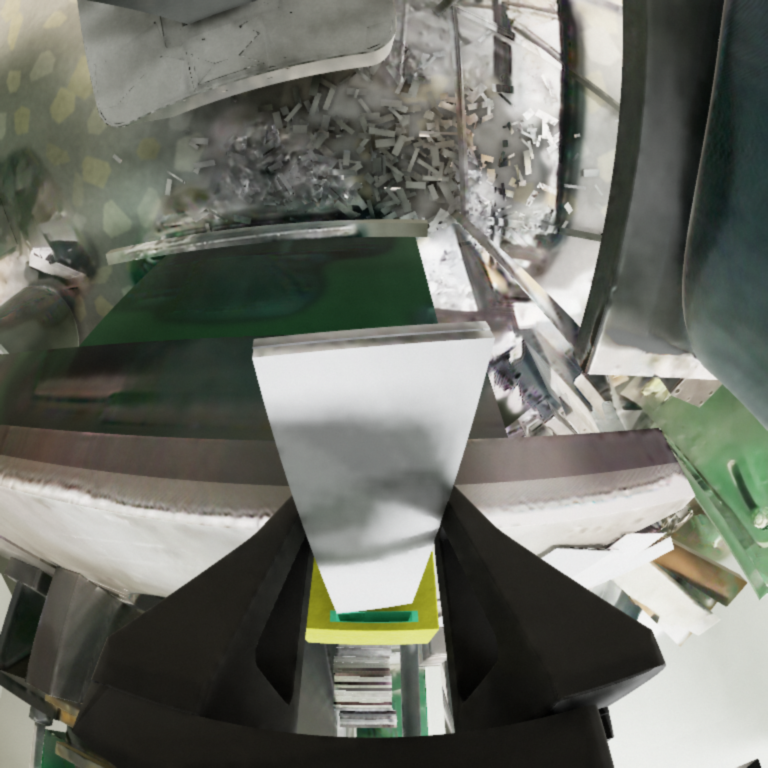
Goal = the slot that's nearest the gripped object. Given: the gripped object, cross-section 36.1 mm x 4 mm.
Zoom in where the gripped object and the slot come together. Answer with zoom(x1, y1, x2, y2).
zoom(260, 420, 480, 640)
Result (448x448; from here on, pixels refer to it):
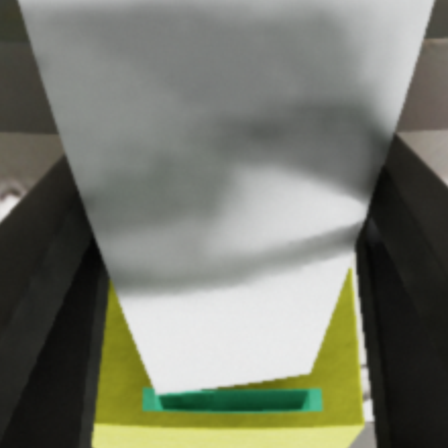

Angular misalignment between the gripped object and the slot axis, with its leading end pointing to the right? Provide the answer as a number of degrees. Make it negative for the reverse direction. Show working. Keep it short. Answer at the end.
Leading end at [232, 377]
50 mm back along its center line: [232, 312]
If it were straight, that would be at [231, 306]
The difference has a component of 1.0 px to the right
At about 5.67 px/mm, that's 1.0 / 5.67 = 0.2 mm
Its back end leans asin(0.2 / 50) = 0° that way
Answer: 0

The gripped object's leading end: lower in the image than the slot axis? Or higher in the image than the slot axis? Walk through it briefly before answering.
Leading end at [232, 377], slot at [232, 401]
Gap along the axis ≈ 9.2 mm
Pushed straight in, it lands at [232, 386]
Its miss has a component of 14.6 px toward the top of the picture
Scale that way ≈ 3.78 px/mm
Offset = 14.6 / 3.78 = 3.9 mm
Answer: Higher

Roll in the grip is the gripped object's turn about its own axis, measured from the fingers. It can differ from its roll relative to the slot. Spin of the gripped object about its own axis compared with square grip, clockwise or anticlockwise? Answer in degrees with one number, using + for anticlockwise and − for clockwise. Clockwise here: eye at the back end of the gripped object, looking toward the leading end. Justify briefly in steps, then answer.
Across its leading end, its midline runs from [155, 386] to [308, 365]
Square in the fingers, that would run from [154, 375] to [309, 376]
So it's rolled about 9° anticlockwise
Answer: 9

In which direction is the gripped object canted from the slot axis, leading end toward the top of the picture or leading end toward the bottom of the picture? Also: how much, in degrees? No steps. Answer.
1° up

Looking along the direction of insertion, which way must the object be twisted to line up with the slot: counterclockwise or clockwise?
clockwise

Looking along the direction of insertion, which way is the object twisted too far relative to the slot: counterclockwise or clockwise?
counterclockwise

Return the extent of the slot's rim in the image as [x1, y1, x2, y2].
[154, 389, 310, 409]

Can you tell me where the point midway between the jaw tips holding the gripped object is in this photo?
[232, 153]

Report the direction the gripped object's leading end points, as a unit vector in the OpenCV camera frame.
[-0.02, 0.73, 0.68]

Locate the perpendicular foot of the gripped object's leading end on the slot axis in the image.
[232, 392]
